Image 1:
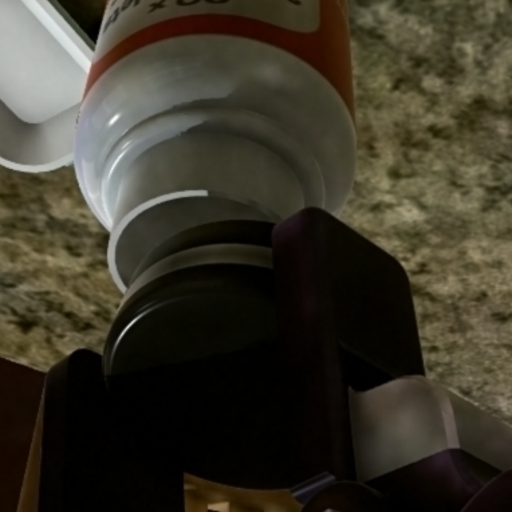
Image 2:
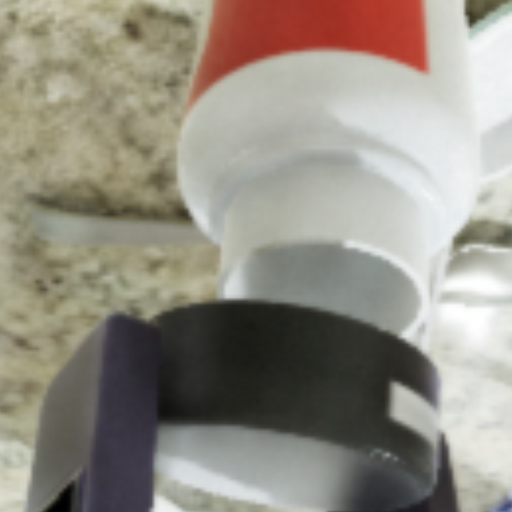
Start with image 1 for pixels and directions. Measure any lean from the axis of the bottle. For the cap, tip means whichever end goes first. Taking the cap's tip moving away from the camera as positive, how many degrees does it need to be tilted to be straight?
-6°

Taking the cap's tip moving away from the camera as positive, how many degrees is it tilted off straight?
6°

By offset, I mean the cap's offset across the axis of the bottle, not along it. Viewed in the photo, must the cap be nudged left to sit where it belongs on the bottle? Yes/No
Yes

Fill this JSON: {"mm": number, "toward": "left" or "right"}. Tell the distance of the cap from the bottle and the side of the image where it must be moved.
{"mm": 8.5, "toward": "left"}

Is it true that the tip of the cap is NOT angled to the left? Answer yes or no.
yes

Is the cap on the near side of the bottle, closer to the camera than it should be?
Yes

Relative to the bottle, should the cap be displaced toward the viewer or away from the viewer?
Away from the viewer
